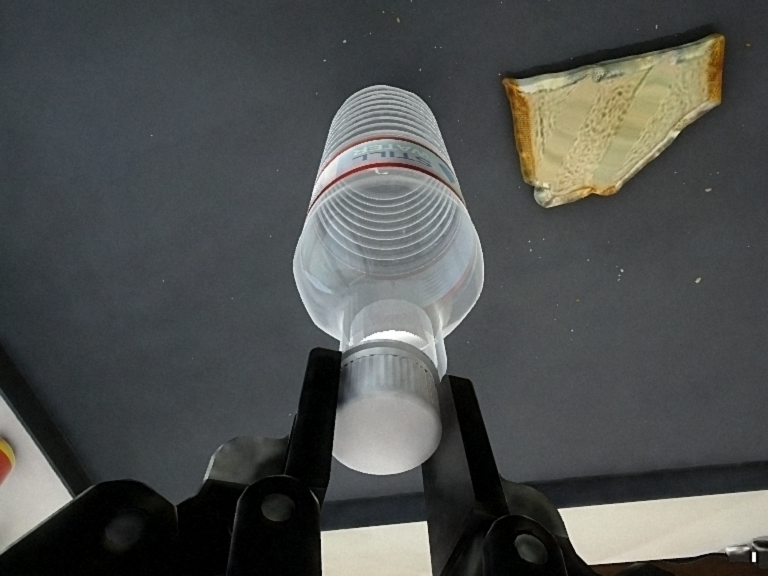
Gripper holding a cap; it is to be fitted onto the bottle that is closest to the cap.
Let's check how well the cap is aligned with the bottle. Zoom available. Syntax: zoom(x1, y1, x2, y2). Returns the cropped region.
zoom(280, 280, 480, 480)
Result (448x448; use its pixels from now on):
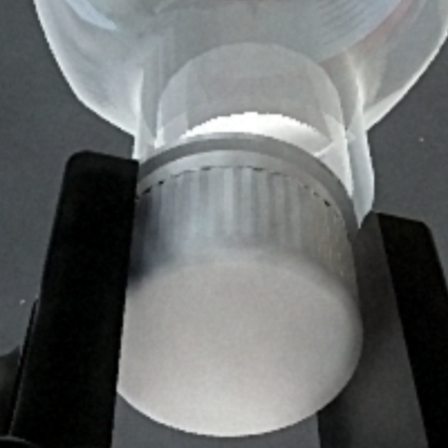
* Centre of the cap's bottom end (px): (228, 233)
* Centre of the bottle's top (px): (252, 193)
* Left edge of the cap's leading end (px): (99, 236)
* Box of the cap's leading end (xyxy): [98, 128, 357, 326]
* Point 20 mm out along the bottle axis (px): (257, 332)
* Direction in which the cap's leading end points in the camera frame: [-0.01, -0.51, 0.86]
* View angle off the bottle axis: 41 degrees
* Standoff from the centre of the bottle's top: 6 mm
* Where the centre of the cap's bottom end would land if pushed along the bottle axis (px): (228, 194)
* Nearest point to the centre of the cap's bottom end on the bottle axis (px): (253, 232)

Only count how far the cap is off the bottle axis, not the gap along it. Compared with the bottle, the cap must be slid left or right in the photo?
Right

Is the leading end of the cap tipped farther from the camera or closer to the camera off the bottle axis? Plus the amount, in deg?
Farther, 2 degrees

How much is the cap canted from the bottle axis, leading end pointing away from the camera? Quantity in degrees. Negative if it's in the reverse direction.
2
